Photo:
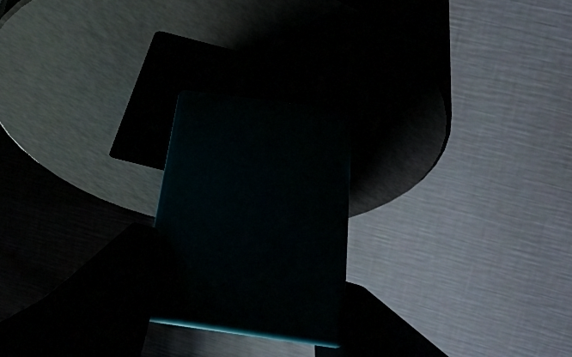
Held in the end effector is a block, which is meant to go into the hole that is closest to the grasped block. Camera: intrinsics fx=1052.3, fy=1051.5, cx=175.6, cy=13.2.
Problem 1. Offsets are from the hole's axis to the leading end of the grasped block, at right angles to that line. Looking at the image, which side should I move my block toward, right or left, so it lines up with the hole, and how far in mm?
Left, 9.3 mm

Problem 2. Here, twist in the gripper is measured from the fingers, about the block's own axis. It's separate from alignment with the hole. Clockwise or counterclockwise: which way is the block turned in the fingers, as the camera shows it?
counterclockwise

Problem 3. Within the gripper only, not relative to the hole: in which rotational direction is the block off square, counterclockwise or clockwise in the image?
Counterclockwise

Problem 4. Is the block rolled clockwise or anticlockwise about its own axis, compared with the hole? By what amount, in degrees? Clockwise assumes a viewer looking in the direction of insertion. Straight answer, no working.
13° anticlockwise

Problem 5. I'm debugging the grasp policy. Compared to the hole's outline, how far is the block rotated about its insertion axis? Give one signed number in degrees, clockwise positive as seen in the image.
-13°

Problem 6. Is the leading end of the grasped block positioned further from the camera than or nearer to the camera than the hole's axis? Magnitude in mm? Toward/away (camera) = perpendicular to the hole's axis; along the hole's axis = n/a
6.8 mm further

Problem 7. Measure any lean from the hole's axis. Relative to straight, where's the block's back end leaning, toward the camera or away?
It's leaning toward the camera.

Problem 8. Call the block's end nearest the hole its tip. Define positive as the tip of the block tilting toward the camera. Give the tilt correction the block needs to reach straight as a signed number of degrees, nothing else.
3

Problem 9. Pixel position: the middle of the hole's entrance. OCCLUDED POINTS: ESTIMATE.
(210, 119)

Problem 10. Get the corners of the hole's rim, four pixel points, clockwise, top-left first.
(156, 29), (330, 75), (254, 193), (108, 156)

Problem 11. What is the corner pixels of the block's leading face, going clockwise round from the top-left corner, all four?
(179, 86), (353, 107), (324, 237), (176, 218)

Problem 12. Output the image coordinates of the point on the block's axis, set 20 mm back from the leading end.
(245, 268)

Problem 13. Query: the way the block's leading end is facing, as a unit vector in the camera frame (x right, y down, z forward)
[0.15, -0.73, 0.67]

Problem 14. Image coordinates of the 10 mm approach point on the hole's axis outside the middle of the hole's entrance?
(202, 168)

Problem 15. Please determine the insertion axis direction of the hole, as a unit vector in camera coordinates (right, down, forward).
[0.14, -0.77, 0.62]

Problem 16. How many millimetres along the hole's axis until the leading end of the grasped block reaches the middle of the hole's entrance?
4.3 mm

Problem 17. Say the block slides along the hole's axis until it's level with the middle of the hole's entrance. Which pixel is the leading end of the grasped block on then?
(259, 146)

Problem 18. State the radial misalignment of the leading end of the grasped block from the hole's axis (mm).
11.5
